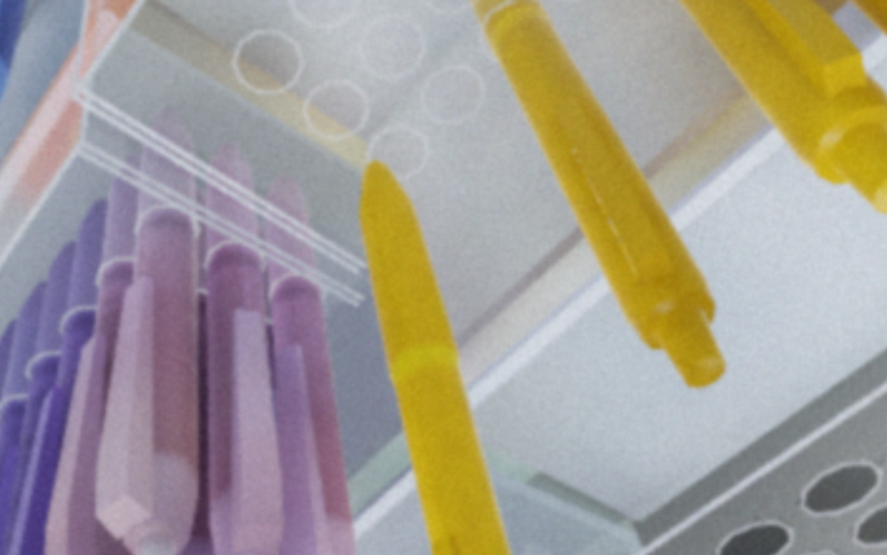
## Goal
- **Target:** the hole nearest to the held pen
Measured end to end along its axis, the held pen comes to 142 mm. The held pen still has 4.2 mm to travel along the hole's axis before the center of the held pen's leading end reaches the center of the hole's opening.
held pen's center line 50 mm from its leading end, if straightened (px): [411, 328]

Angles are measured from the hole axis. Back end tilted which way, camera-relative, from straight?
Away from the camera.

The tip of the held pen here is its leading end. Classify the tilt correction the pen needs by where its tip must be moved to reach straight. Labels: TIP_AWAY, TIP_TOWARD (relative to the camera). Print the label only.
TIP_AWAY
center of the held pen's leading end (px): [374, 163]
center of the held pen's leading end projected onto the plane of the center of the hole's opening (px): [371, 152]

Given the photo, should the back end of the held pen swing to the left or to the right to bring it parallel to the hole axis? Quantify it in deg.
left, 0.7°

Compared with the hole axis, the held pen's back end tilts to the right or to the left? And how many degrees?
right, 0.7°
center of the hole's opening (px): [397, 153]
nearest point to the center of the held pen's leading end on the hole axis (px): [400, 164]
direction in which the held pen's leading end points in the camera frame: [-0.21, -0.82, 0.54]
